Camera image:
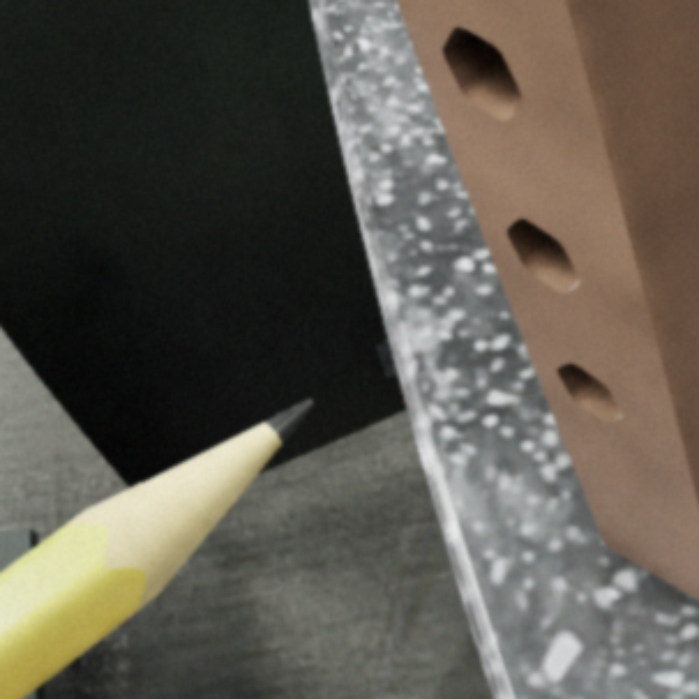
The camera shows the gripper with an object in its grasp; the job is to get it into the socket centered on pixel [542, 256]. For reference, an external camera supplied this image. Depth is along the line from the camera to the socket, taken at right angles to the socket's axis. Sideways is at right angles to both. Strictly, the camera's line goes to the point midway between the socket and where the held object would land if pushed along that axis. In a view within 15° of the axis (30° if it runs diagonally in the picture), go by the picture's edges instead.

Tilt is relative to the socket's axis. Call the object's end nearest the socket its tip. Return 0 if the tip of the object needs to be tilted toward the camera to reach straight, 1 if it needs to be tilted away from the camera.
0
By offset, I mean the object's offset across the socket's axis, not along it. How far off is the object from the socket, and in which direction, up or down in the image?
3.1 mm up
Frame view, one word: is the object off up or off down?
up
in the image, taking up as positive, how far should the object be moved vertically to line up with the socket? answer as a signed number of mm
-3.1 mm
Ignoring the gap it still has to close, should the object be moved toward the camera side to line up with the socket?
No
